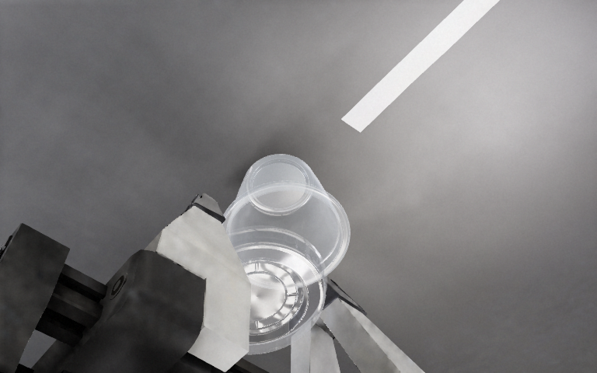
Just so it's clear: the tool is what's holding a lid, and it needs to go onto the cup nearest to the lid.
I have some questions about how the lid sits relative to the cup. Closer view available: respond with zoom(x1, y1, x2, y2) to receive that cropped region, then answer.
zoom(20, 3, 390, 373)
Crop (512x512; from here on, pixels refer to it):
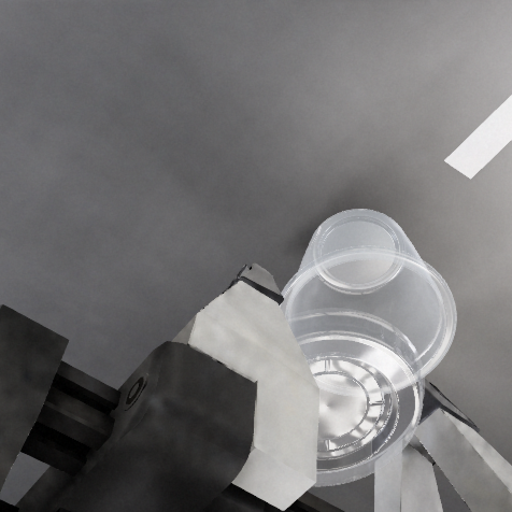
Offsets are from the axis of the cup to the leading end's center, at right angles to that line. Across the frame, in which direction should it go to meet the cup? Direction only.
right
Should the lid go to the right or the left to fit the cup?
It should go to the right.
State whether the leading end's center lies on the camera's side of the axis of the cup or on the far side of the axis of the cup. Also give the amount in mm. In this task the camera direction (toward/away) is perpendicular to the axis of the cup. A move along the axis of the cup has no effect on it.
Far side, 11.1 mm
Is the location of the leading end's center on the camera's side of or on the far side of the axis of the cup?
Far side
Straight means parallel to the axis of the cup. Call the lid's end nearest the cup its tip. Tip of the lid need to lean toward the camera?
Yes
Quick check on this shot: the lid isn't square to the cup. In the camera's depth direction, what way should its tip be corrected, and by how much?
Toward the camera, 4°
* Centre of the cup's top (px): (366, 328)
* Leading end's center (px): (325, 394)
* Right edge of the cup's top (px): (458, 322)
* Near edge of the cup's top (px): (362, 248)
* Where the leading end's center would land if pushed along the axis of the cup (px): (324, 367)
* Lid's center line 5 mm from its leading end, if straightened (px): (325, 409)
